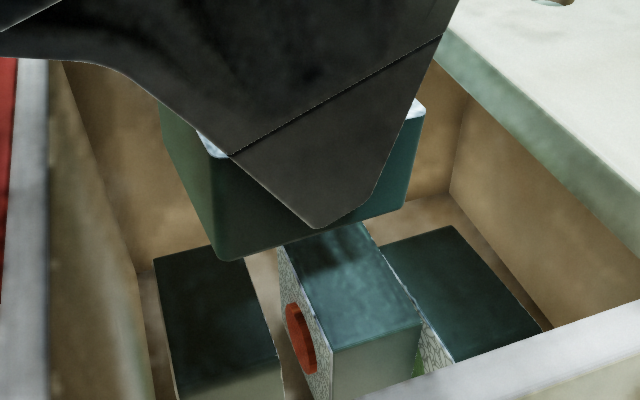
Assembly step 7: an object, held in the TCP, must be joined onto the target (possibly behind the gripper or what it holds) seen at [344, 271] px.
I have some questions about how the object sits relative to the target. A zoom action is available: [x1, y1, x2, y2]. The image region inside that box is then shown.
[60, 10, 450, 400]
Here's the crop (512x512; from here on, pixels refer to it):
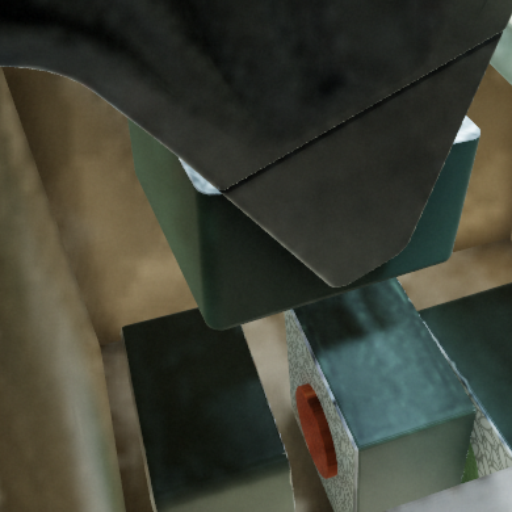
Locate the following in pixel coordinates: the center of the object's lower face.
(285, 219)
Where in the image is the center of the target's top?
(373, 343)
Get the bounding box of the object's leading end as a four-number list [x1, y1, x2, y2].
[133, 133, 452, 339]
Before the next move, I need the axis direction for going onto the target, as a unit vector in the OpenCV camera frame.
[0.00, 0.73, 0.68]
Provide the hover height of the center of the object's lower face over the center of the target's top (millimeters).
26 mm
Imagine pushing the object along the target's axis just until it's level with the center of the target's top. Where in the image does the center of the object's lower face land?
(294, 332)
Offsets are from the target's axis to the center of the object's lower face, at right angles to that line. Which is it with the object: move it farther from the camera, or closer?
Move it closer to the camera, 3 mm.
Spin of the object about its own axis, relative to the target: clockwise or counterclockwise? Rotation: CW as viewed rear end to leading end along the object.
counterclockwise
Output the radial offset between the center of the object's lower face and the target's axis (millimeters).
14 mm
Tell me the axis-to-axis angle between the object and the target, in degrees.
5°
